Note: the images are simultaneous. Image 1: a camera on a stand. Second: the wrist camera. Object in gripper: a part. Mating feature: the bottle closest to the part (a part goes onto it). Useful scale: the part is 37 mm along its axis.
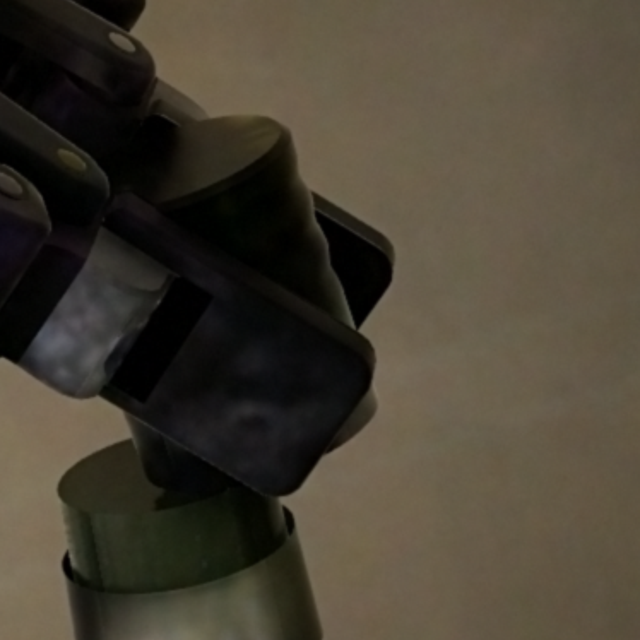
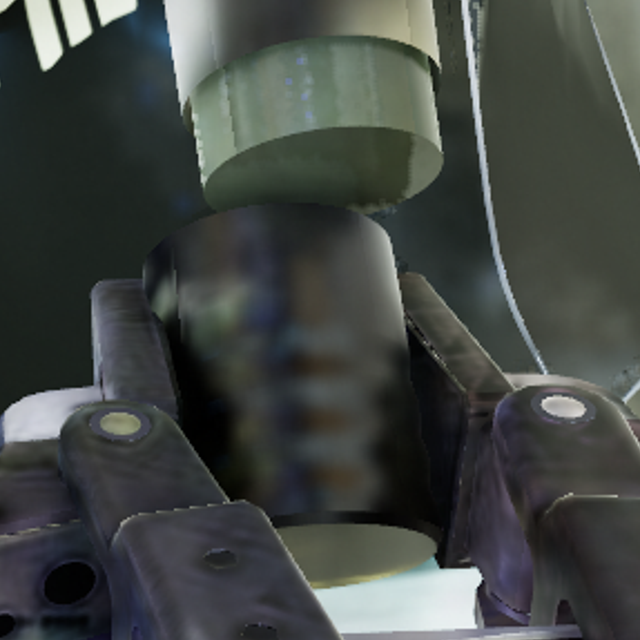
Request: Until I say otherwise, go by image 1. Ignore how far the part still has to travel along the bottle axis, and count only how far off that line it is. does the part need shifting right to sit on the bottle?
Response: no
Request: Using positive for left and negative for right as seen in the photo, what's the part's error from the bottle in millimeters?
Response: -13.1 mm
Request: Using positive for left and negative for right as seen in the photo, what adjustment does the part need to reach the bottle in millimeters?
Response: +13.1 mm
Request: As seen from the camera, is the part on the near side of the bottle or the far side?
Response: near
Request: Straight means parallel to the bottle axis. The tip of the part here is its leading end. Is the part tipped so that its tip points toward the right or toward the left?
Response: Its tip points toward the right.
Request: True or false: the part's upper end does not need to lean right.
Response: false
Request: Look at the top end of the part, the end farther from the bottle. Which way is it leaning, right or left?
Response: Left
